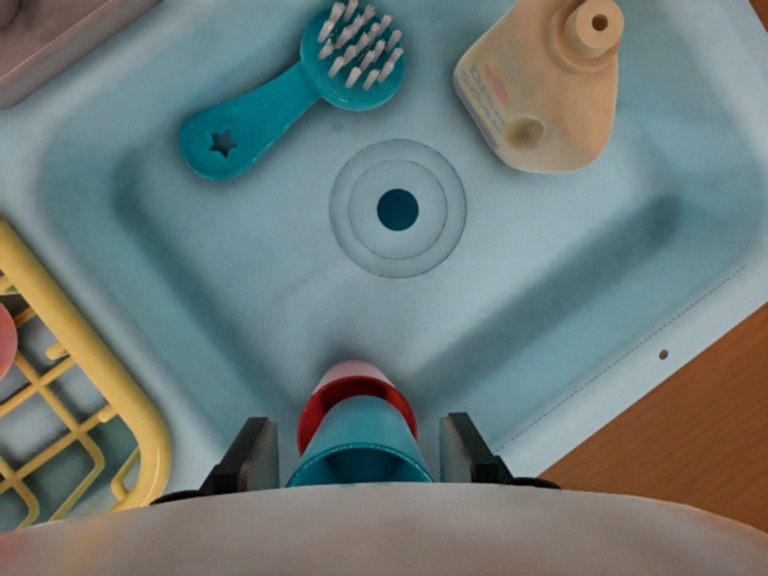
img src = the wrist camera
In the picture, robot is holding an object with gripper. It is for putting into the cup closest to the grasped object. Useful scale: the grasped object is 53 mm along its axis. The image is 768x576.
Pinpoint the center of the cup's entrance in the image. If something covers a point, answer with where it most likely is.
(357,435)

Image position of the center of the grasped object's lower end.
(363,439)

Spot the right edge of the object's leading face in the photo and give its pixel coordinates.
(409,434)

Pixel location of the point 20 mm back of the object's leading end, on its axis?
(362,464)

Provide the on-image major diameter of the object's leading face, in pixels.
92

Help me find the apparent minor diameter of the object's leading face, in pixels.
88

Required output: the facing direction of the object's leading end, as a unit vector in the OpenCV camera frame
[-0.02, -0.13, 0.99]

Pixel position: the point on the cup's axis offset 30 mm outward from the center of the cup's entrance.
(360,469)

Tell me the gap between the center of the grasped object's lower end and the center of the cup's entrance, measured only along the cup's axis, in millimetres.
3.3

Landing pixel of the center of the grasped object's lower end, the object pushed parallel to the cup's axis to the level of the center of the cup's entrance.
(363,435)

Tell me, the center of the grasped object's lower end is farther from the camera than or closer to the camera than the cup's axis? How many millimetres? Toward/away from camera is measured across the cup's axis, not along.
0.4 mm farther

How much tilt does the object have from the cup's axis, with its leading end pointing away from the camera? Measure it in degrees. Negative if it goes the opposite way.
-3

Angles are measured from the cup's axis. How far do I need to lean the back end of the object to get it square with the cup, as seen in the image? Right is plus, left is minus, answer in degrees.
3°

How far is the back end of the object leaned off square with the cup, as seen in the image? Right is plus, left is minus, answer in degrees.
-3°
